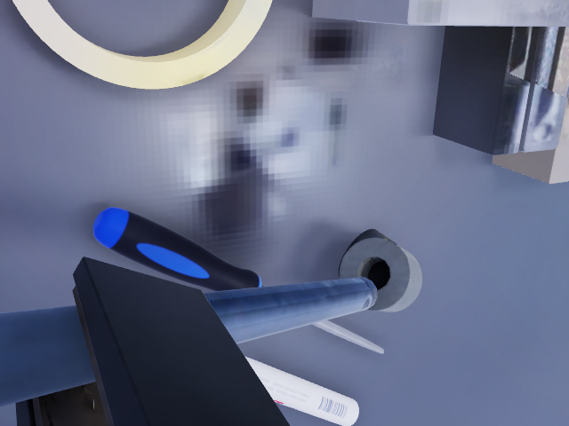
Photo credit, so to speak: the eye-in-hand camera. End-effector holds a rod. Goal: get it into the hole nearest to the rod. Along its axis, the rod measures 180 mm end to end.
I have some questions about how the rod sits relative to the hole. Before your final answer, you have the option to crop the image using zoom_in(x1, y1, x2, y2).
zoom_in(290, 220, 440, 370)
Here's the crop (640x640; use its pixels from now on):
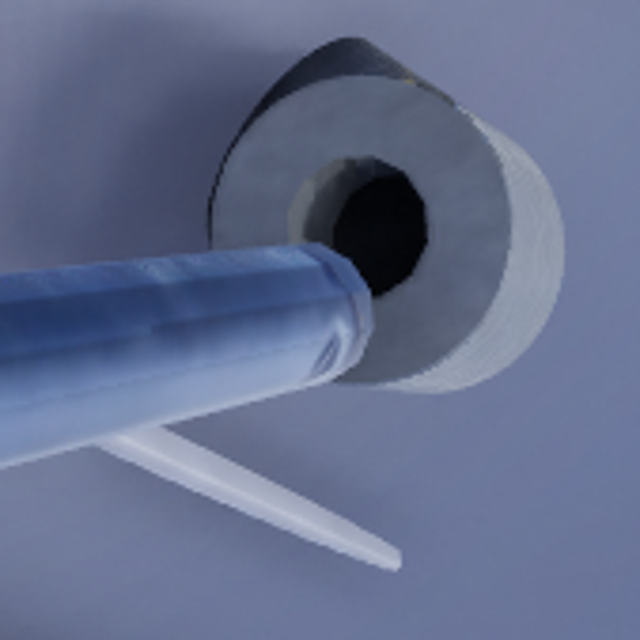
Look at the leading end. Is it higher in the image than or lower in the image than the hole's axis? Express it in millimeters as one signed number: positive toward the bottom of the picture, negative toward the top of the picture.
10.0
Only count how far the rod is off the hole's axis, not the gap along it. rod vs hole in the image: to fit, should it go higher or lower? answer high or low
high
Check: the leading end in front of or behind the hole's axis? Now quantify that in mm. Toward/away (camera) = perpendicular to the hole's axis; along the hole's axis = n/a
3.4 mm in front
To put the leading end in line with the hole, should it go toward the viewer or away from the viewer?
Away
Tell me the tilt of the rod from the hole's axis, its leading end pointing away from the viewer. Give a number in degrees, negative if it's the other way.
-1
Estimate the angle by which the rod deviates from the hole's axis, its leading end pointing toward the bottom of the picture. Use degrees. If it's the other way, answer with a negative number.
-7
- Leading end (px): (306, 312)
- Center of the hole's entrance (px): (356, 227)
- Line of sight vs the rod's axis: 19 degrees
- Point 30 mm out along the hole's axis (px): (275, 199)
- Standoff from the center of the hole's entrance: 21.8 mm
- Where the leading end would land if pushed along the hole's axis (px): (363, 324)
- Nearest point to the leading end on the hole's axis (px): (299, 207)
